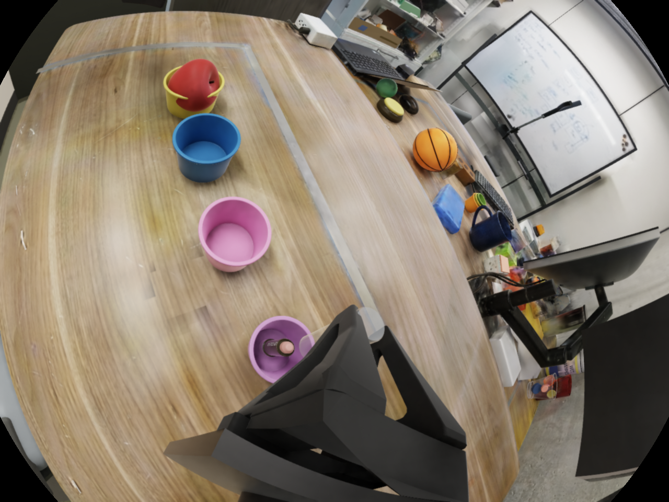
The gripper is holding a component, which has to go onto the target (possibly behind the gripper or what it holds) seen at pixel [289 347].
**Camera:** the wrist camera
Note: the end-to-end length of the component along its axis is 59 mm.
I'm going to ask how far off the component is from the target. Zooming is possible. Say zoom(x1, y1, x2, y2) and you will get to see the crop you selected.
zoom(240, 310, 340, 410)
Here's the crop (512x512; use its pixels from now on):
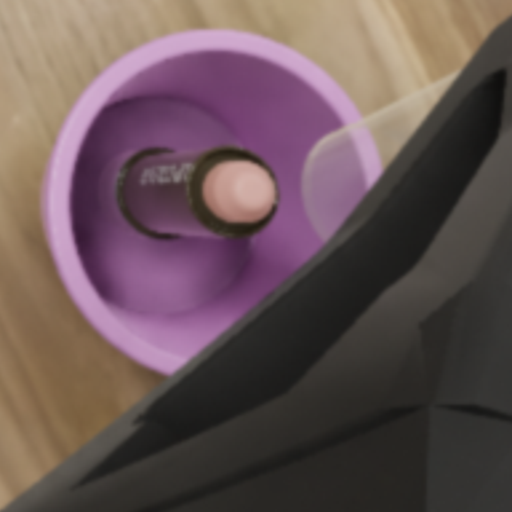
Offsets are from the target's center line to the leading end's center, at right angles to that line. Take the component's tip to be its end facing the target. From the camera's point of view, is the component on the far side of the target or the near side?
The far side
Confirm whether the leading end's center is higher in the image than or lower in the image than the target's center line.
Lower
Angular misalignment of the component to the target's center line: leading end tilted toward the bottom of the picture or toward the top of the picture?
Down
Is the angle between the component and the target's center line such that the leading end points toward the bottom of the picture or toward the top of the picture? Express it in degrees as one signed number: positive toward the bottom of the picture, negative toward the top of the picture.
10
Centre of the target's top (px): x=253, y=191
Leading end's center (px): x=369, y=197
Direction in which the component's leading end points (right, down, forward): [-0.57, 0.48, 0.66]
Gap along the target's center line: 36 mm
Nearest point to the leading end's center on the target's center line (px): x=345, y=188
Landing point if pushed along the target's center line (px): x=273, y=198
